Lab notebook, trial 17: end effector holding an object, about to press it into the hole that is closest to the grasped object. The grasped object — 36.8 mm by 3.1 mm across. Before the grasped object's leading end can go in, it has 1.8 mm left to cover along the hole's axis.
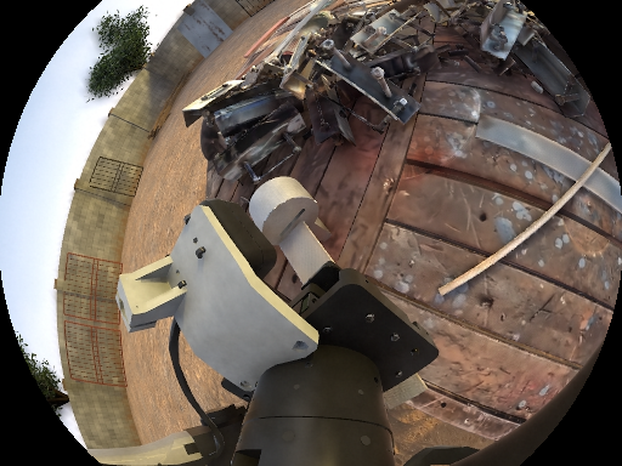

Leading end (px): (290,232)
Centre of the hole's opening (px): (291,223)
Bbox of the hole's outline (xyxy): [278, 208, 305, 237]
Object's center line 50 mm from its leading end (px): (316,271)
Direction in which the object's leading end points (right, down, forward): [-0.51, -0.69, 0.51]
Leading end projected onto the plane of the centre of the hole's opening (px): (289,231)

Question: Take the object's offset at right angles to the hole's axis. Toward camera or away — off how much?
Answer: 10.3 mm away from the camera.

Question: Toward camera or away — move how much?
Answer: 10.3 mm toward the camera.

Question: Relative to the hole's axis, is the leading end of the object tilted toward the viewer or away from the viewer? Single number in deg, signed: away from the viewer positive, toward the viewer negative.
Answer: -1

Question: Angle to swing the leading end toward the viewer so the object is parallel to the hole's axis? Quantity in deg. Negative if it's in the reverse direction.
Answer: -1
